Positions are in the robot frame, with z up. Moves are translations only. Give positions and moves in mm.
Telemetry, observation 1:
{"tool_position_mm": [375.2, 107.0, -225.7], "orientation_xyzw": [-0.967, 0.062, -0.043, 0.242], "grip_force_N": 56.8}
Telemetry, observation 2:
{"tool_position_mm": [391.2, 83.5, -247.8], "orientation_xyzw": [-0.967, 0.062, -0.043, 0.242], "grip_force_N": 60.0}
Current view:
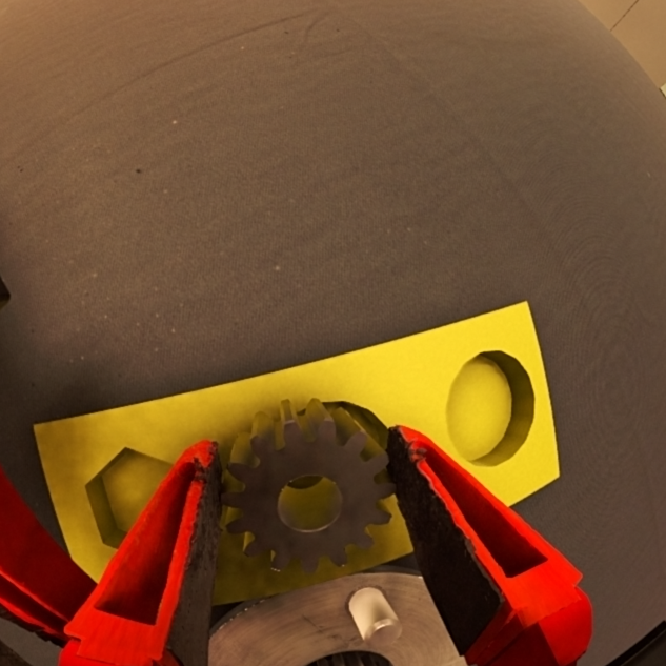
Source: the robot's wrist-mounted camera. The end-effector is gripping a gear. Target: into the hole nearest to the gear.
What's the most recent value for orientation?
[-0.967, 0.062, -0.043, 0.242]

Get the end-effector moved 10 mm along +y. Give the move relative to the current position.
[0.0, 10.0, 0.0]
